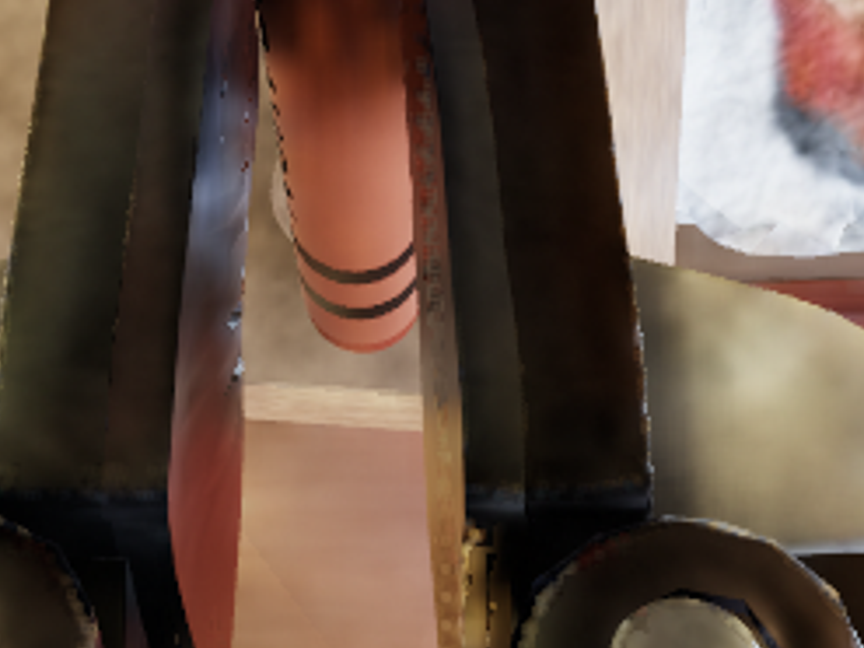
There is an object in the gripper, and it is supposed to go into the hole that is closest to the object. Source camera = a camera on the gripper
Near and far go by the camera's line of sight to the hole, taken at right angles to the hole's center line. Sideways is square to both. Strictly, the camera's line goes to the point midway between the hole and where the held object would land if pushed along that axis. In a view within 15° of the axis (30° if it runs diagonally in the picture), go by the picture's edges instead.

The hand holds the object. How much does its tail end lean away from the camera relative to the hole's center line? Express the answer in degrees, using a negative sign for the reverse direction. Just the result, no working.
-6

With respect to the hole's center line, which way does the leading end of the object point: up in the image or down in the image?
down

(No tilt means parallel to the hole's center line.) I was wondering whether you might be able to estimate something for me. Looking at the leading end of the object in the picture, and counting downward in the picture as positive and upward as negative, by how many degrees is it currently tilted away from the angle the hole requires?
+17°

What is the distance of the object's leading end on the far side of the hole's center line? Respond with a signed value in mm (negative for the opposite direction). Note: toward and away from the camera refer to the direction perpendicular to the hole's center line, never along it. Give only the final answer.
-6.4

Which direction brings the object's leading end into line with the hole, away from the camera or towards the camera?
away

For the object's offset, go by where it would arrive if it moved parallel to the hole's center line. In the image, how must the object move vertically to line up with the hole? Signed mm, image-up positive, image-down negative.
+5.9 mm

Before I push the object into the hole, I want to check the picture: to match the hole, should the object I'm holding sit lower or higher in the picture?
higher
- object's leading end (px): [363, 301]
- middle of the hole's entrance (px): [336, 188]
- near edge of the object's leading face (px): [413, 328]
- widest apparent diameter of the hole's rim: 137 px
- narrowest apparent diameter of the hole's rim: 129 px
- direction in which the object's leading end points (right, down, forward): [0.06, 0.43, 0.90]
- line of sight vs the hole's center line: 18 deg
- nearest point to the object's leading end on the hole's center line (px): [322, 180]
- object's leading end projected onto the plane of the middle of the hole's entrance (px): [377, 307]
